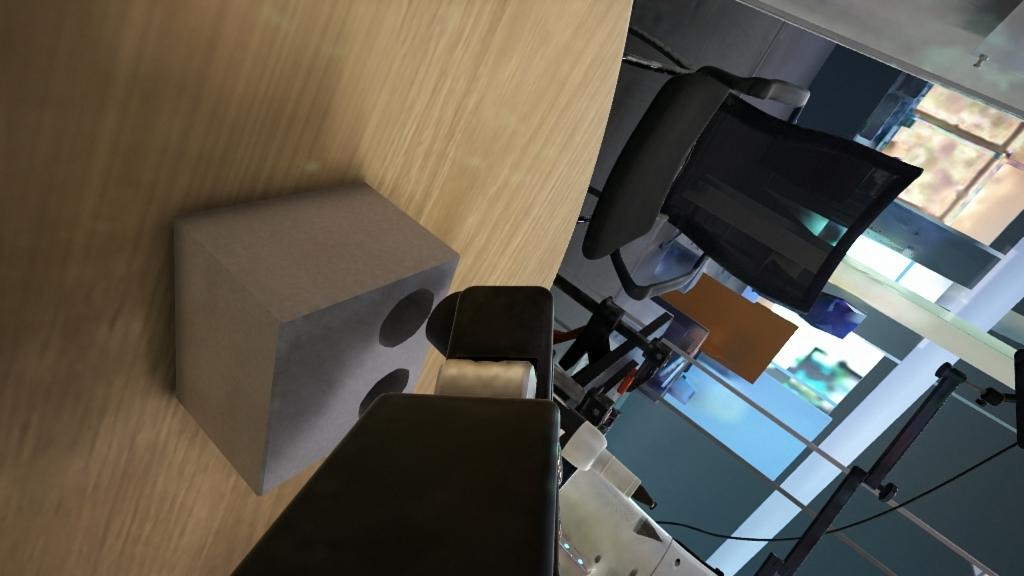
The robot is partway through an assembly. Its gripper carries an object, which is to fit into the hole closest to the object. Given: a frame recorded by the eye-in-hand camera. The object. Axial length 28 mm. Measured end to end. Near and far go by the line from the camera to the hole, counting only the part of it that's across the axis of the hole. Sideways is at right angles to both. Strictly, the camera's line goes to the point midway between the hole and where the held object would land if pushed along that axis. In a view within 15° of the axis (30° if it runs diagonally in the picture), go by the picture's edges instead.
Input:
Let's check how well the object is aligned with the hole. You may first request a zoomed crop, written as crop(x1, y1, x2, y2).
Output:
crop(350, 220, 530, 400)
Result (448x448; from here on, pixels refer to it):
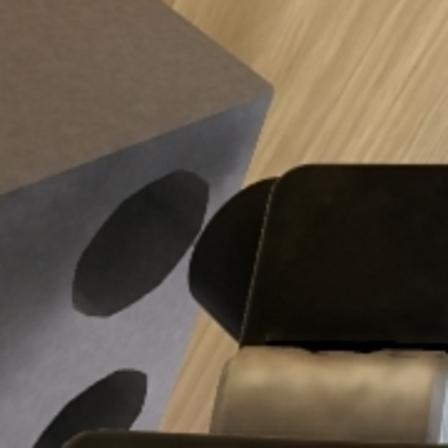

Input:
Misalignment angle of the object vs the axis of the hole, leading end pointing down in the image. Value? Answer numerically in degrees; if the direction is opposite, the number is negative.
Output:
0.4

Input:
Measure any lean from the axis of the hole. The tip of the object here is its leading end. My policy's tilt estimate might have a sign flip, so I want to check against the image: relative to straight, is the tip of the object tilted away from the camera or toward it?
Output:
The tip is tilted away from the camera.

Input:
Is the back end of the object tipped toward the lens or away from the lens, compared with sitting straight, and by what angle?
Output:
Toward the lens, 10.4°
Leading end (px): [248, 243]
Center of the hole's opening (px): [142, 245]
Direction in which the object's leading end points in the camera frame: [-0.70, -0.49, 0.52]
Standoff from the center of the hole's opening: 9.5 mm
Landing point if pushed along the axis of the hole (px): [185, 191]
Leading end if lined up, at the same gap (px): [205, 298]
